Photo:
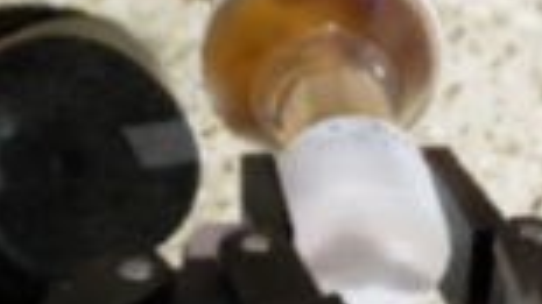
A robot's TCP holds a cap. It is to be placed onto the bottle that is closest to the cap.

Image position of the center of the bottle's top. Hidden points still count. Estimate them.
(345, 161)

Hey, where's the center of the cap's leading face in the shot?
(349, 180)

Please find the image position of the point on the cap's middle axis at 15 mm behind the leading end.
(358, 226)

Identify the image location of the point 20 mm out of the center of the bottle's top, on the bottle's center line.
(354, 212)

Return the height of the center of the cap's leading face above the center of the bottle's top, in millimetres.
7 mm

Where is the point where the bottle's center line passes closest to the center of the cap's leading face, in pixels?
(348, 179)

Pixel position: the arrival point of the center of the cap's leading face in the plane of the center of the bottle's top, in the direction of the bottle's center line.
(346, 163)

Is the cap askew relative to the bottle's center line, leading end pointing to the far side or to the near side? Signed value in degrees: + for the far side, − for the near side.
-5.1

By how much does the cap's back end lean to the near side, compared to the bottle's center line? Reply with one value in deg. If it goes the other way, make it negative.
-5.1
